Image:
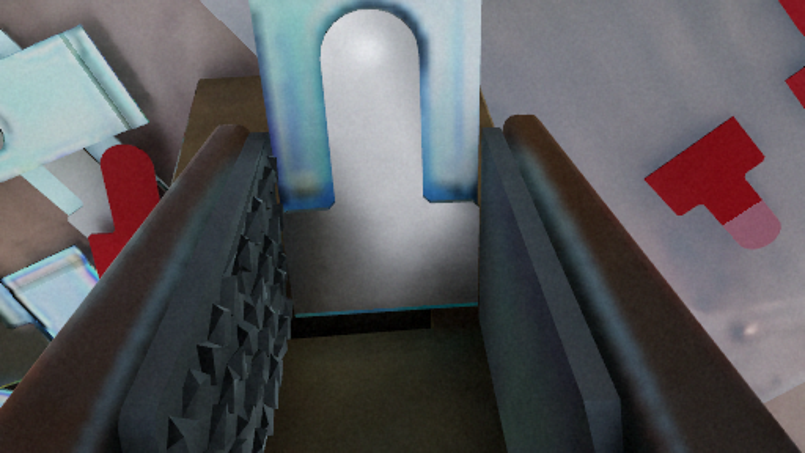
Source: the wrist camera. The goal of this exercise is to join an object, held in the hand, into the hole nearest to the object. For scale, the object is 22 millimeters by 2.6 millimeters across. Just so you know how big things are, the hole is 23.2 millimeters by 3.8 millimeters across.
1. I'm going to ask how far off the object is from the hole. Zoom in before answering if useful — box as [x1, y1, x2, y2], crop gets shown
[150, 0, 600, 450]
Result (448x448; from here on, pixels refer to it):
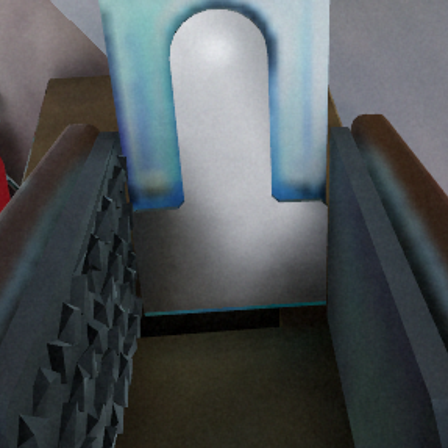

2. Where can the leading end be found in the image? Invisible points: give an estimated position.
(235, 307)

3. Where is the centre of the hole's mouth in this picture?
(189, 323)

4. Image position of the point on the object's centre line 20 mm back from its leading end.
(226, 168)

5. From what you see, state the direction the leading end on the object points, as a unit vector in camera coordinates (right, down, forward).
[0.04, 0.82, 0.58]

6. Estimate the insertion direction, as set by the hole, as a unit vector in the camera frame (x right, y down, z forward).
[0.02, 0.80, 0.60]

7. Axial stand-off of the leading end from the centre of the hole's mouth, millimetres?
3 mm

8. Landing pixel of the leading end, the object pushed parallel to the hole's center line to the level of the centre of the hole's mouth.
(236, 323)

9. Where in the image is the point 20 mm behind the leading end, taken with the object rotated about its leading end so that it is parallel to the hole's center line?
(228, 170)

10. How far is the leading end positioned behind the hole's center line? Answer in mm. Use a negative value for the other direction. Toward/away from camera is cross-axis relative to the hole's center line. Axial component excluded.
-1

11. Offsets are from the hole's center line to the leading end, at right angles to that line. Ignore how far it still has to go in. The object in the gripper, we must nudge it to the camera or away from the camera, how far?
Away from the camera, 1 mm.

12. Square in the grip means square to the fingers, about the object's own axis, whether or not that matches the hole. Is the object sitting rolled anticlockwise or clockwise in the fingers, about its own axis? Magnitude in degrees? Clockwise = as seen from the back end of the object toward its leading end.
1° anticlockwise

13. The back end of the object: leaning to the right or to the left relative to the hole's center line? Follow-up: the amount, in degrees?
1° left

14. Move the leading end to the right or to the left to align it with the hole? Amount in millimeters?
6 mm left

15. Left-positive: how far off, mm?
-6 mm

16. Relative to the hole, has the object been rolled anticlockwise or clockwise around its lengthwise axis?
clockwise

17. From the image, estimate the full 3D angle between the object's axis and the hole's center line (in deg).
2
